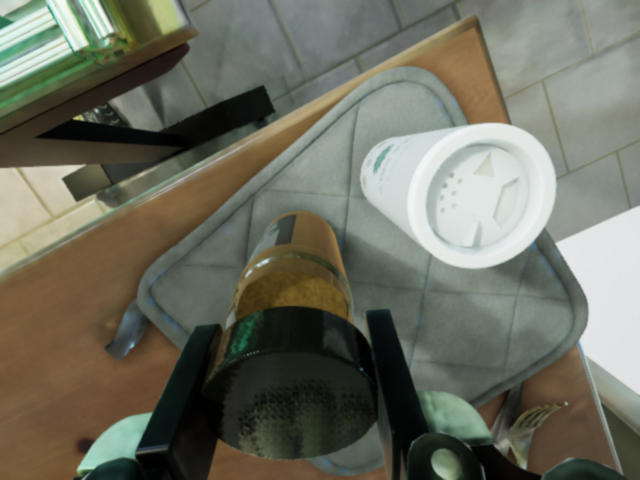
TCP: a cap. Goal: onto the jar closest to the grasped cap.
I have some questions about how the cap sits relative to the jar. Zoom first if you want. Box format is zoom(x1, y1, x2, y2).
zoom(170, 200, 450, 480)
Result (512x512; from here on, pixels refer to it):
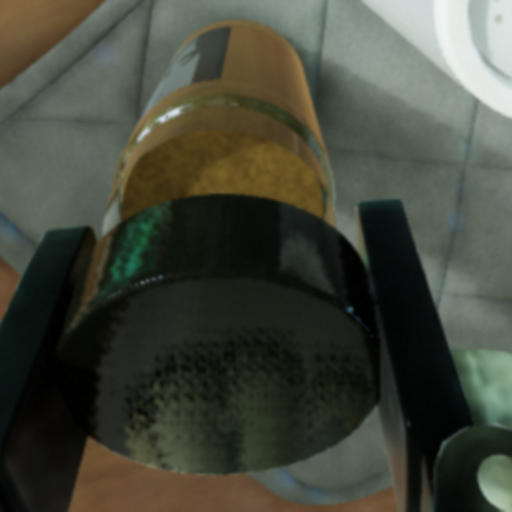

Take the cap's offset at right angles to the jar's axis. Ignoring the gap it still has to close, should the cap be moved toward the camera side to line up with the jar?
Yes

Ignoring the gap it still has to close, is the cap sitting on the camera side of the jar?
No

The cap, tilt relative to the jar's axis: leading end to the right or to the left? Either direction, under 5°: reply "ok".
ok

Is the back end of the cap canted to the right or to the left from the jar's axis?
Right

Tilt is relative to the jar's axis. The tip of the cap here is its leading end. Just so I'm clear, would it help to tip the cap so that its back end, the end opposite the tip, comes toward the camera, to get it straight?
Yes
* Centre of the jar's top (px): [223, 212]
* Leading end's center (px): [225, 303]
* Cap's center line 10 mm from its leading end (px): [223, 364]
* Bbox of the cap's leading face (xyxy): [77, 192, 370, 390]
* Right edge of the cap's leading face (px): [367, 309]
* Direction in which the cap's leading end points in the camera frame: [-0.04, -0.50, 0.87]

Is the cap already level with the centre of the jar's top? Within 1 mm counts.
No
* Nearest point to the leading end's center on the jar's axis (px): [215, 285]
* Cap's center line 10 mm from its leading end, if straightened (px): [222, 351]
